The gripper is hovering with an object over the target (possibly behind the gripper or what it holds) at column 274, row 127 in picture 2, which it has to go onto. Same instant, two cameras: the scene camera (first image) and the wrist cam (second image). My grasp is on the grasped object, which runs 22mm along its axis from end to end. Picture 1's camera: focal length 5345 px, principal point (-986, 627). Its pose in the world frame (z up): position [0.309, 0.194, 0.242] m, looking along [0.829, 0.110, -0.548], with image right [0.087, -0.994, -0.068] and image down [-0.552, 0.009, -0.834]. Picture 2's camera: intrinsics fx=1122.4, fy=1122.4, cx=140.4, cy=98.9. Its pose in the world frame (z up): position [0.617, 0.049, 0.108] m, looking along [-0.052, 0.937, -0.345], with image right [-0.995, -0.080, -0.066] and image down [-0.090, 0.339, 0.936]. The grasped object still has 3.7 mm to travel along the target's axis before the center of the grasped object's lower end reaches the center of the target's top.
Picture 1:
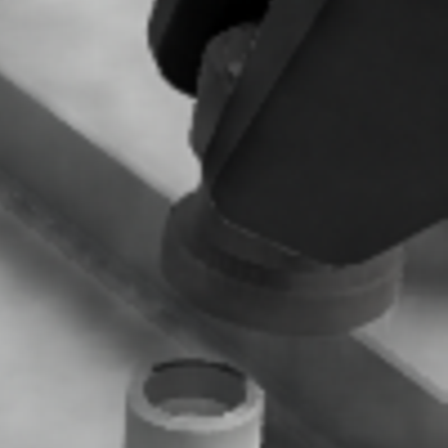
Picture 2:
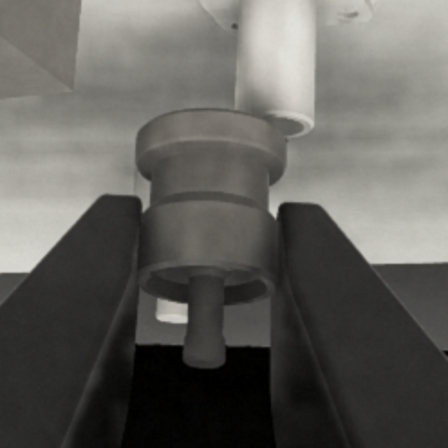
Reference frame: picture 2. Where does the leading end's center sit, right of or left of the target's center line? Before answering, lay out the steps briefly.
Leading end at (211, 138), target at (274, 127)
Gap along the axis ≈ 3.7 mm
Pushed straight on, it lands at (212, 103)
Its miss has a component of 62.0 px left
Scale that way ≈ 9.86 px/mm
Offset = 62.0 / 9.86 = 6.3 mm
Answer: left

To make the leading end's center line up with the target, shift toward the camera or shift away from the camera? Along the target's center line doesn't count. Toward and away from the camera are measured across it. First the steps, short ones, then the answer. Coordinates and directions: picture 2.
Picture 2: leading end at (211, 138), target at (274, 127)
Picture 1: leading end at (276, 279), target at (194, 391)
Let g be the gap along the axis, d the offset away from picture 2's camera, and s the offset to the right in picture 2
s ≈ -6.3 mm
In picture 2 it looks 1.3 mm out along the axis: 0.95 g + 0.33 d + 0.01 s = 1.3
In picture 1 it looks 4.5 mm across the axis (right is positive): -0.96 d + 0.28 s = 4.5
Solving: g = 3.7 mm, d = -6.5 mm
Answer: away

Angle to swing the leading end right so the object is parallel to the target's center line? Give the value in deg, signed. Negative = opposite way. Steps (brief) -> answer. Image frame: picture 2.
Leading end at (211, 138)
20 mm back along its center line: (204, 340)
If it were straight, that would be at (201, 344)
The difference has a component of 3.5 px right
At about 10.97 px/mm, that's 3.5 / 10.97 = 0.3 mm
Its tail end leans asin(0.3 / 20) = 1° that way, so its leading end points left
Answer: 1

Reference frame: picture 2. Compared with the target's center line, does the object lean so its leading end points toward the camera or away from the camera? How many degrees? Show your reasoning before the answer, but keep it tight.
If it were straight, the object would be seen about 72° from end-on
It's seen about 66° from end-on
Its tail end leans 72 - 66 = 6° toward the camera, so its leading end points away from the camera
Answer: 6 degrees away

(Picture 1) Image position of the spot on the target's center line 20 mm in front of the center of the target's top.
(212, 103)

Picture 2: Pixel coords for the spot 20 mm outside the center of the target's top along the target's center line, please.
(268, 319)

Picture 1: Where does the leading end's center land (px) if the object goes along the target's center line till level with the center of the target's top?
(272, 331)

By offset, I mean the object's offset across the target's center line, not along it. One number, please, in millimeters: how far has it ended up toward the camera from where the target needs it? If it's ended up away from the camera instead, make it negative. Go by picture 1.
-7.9 mm

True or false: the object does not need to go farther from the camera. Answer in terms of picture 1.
True
